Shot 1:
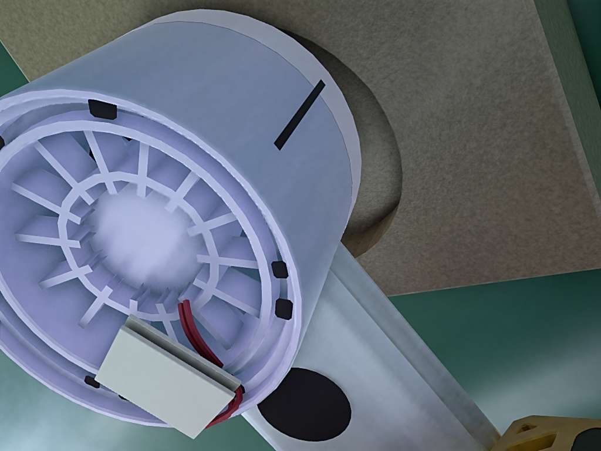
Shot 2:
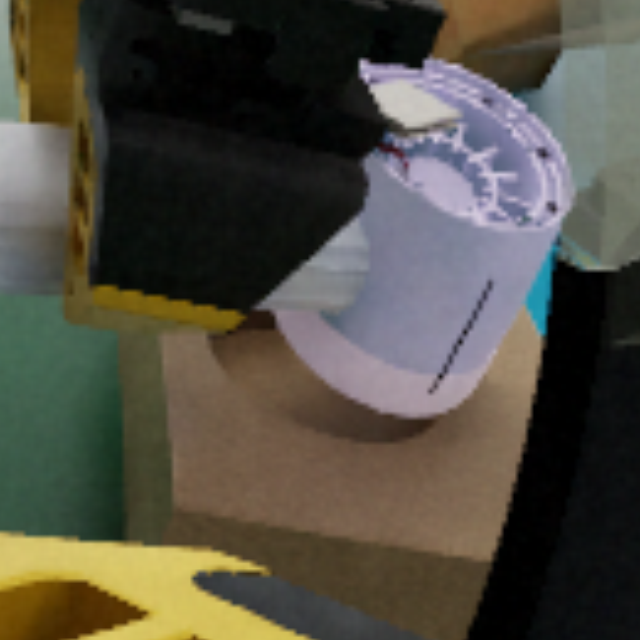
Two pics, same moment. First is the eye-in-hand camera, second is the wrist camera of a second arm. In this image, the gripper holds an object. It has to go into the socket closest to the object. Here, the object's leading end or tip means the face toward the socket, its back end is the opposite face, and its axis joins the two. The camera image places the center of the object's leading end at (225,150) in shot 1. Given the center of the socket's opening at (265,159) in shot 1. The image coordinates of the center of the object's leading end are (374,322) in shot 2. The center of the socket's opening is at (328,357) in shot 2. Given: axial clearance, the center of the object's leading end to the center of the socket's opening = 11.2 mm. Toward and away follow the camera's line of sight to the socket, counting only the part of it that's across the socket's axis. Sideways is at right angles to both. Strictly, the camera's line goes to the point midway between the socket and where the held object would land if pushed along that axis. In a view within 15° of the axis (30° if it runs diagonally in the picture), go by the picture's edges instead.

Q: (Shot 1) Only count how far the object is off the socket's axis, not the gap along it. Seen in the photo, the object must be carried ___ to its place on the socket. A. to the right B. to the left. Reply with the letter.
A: A

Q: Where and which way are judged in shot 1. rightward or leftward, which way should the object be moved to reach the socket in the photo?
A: rightward

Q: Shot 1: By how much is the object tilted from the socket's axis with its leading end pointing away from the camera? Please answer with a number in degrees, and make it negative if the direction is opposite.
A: 11.5

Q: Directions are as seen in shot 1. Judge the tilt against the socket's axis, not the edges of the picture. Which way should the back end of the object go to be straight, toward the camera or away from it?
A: Away from the camera, by 11.5°.

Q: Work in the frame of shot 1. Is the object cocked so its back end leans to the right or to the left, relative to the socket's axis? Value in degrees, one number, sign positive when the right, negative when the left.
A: 1.2

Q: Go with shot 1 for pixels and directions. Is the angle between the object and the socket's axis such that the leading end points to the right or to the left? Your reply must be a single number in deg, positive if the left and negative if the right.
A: 1.2

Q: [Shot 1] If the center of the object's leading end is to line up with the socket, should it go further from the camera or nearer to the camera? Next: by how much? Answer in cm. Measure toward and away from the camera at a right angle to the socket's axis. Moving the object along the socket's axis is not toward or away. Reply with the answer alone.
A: 0.37 cm further
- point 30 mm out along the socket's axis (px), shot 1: (207,231)
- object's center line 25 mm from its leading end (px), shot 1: (182,199)
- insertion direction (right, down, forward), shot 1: [0.38, -0.58, 0.72]
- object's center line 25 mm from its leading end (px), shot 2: (414,240)
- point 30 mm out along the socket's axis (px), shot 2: (365,246)
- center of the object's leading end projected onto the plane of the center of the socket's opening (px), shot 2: (360,362)
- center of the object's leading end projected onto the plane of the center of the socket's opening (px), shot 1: (246,127)

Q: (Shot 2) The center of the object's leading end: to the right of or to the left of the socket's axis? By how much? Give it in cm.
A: 0.87 cm right
